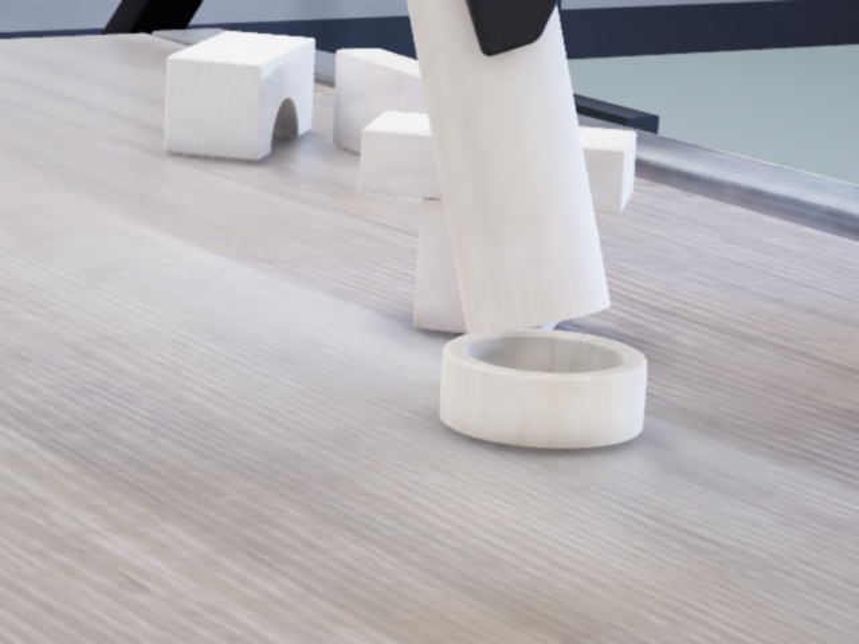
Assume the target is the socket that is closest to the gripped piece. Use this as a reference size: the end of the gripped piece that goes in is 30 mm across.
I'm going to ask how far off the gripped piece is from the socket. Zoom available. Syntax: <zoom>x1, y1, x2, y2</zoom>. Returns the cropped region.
<zoom>320, 20, 800, 500</zoom>
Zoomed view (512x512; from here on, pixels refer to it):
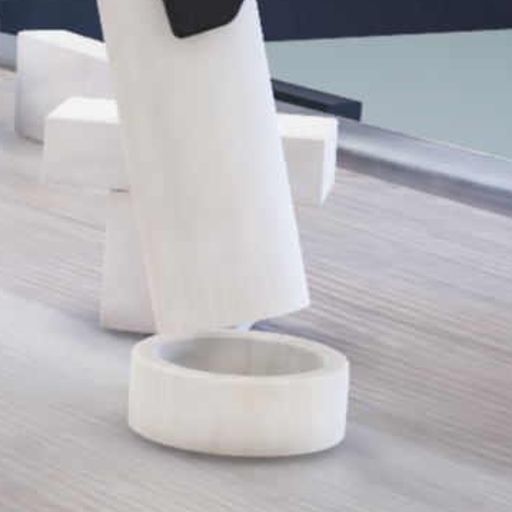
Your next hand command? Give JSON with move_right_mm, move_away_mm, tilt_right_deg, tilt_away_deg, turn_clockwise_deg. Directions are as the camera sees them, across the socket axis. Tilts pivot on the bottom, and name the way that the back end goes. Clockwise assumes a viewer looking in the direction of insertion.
{"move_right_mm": 1.8, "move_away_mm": 0.5, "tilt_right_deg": 14, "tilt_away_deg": -8, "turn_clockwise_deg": 0}
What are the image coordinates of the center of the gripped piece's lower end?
[233, 318]
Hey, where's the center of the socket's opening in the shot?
[240, 353]
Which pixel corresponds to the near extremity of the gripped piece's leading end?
[230, 326]
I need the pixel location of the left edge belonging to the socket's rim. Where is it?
[154, 347]
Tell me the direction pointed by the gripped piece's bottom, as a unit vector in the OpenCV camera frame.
[0.18, 0.98, 0.09]
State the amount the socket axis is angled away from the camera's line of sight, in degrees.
76°
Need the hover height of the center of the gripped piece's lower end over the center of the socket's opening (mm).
7 mm
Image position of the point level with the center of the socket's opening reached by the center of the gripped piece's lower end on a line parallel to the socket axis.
[231, 353]
